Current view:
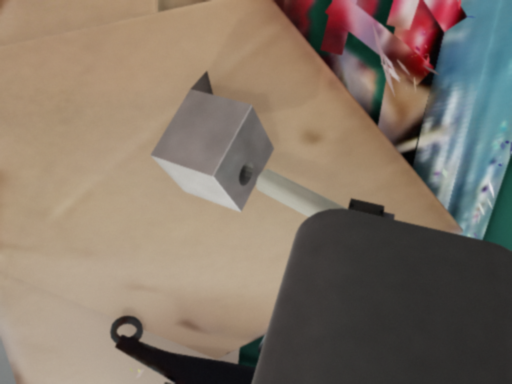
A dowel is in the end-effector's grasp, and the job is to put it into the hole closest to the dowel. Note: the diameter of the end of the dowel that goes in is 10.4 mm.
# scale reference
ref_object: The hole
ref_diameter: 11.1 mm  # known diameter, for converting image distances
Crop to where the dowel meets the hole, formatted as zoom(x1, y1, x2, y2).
zoom(230, 120, 370, 260)
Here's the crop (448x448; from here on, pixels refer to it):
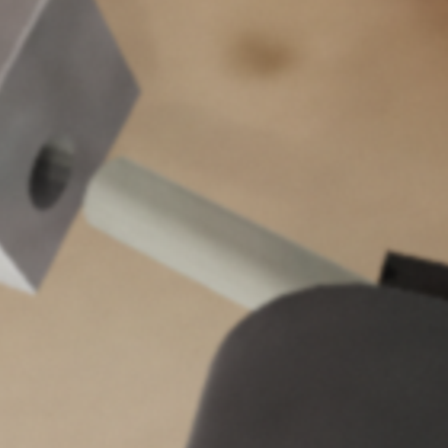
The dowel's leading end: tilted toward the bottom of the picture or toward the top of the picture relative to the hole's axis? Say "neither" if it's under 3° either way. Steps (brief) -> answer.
Leading end at (102, 187)
20 mm back along its center line: (221, 249)
If it were straight, that would be at (229, 229)
The difference has a component of 21.8 px toward the bottom of the picture
At about 7.46 px/mm, that's 21.8 / 7.46 = 2.9 mm
Its back end leans asin(2.9 / 20) = 8° that way, so its leading end points toward the top of the picture
So: Up
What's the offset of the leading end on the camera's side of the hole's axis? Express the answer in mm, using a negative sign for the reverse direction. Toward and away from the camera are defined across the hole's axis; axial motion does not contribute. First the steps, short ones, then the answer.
Leading end at (102, 187), hole at (51, 171)
Gap along the axis ≈ 5.8 mm
Pushed straight in, it lands at (67, 176)
Its miss has a component of 16.2 px further from the camera
Scale that way ≈ 3.34 px/mm
Offset = 16.2 / 3.34 = 4.9 mm
So: -4.9
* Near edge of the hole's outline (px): (32, 165)
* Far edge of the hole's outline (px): (69, 177)
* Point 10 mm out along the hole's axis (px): (113, 192)
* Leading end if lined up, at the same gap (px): (87, 183)
